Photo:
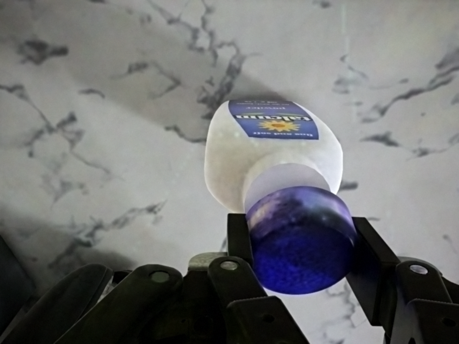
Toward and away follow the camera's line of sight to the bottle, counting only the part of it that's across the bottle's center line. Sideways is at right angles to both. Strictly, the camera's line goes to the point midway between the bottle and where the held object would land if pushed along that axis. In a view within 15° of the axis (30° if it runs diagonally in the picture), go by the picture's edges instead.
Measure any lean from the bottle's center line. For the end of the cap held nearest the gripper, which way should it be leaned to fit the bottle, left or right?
right
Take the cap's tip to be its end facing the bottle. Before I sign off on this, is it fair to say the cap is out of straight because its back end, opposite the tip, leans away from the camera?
Yes
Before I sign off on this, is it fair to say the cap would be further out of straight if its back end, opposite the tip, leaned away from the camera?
Yes
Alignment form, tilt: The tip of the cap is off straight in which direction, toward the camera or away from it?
The tip is off straight by 17.0° toward the camera.
